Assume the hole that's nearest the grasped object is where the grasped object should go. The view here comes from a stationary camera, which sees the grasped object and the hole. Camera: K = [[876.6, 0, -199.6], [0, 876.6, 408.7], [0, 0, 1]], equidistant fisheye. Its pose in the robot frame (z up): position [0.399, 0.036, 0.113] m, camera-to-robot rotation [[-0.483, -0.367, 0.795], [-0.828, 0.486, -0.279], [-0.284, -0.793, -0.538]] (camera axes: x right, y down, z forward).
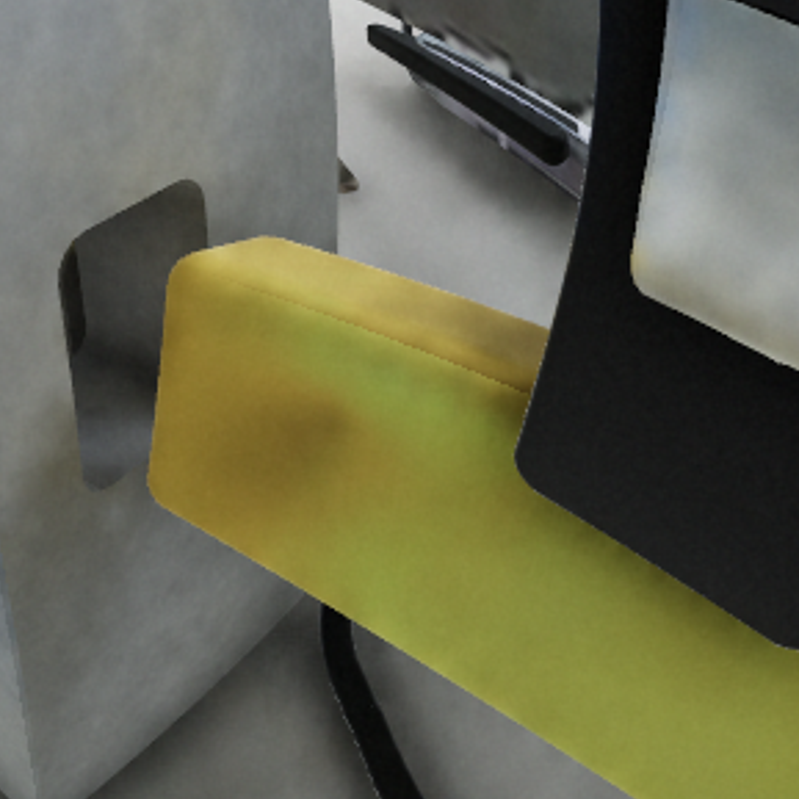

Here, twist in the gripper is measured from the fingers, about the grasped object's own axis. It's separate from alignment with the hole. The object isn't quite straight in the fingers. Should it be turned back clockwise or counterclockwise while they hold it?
It should be turned back counterclockwise, 32 degrees.
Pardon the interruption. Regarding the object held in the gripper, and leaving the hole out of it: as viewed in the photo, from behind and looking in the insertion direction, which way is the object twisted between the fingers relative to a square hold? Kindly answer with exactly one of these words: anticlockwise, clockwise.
clockwise
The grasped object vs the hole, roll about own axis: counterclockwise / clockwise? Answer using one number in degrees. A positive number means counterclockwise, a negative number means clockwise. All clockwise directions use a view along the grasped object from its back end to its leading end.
-14
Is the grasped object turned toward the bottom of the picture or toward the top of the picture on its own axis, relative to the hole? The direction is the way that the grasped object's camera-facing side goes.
up
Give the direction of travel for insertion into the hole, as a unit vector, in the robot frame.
[1.00, 0.00, 0.00]
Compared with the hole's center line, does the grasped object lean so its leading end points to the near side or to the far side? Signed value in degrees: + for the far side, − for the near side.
1
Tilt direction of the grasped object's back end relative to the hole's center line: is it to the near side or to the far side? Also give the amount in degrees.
1° to the near side
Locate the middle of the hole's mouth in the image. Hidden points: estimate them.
x=147, y=339
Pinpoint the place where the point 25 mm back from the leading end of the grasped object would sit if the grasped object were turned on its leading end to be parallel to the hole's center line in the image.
x=449, y=479
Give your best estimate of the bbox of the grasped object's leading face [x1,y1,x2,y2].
[134, 228, 259, 498]
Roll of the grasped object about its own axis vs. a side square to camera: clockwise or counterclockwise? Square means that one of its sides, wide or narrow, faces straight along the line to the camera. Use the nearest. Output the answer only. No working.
counterclockwise
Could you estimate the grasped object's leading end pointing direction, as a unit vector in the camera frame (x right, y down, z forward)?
[-0.48, -0.35, 0.80]
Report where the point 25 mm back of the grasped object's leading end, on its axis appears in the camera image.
x=450, y=475
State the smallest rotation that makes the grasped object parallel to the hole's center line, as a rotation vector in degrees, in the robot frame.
[0, -1, 0]
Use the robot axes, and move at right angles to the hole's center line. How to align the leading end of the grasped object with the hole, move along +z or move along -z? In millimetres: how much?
0.1 mm +z
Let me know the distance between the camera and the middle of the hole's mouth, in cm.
8.3 cm
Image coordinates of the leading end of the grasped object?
x=200, y=362
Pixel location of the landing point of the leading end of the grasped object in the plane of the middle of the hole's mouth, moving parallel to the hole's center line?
x=148, y=339
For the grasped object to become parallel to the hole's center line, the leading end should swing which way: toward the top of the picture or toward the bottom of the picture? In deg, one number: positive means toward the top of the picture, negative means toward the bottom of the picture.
1
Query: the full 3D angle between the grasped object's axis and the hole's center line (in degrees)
1
